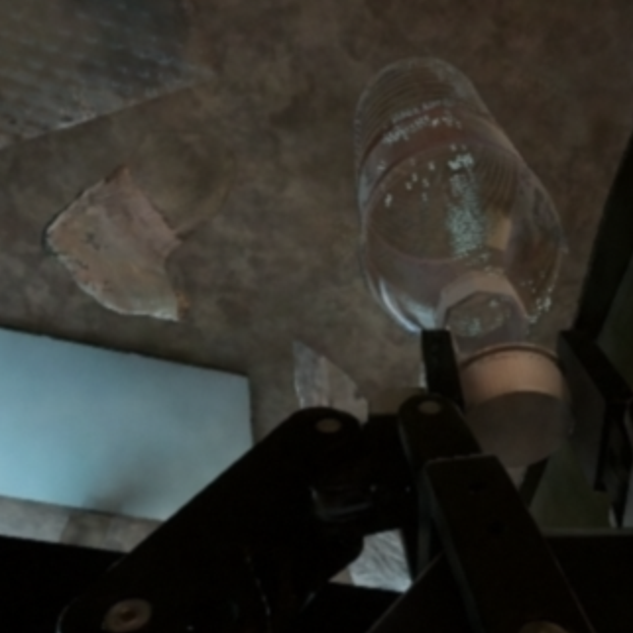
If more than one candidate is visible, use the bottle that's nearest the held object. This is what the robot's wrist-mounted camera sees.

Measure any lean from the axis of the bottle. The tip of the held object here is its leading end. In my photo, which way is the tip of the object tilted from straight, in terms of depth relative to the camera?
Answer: Toward the camera
